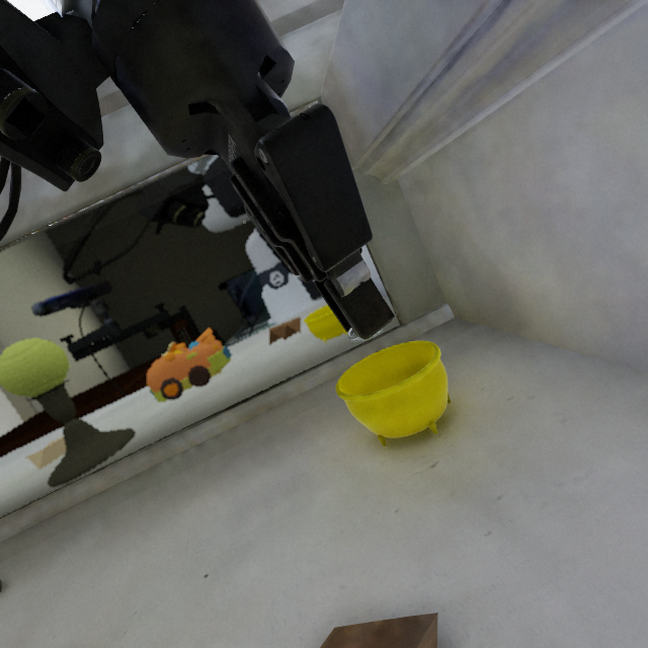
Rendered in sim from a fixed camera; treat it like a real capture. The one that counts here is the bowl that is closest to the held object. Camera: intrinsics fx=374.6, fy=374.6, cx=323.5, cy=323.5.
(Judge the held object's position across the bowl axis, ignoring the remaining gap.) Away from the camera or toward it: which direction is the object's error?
Away from the camera.
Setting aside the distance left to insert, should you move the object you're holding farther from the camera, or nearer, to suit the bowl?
Nearer
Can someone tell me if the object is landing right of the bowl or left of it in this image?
It's landing left of it.
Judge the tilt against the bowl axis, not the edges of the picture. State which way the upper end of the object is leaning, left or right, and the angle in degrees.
Right, 6.3 degrees
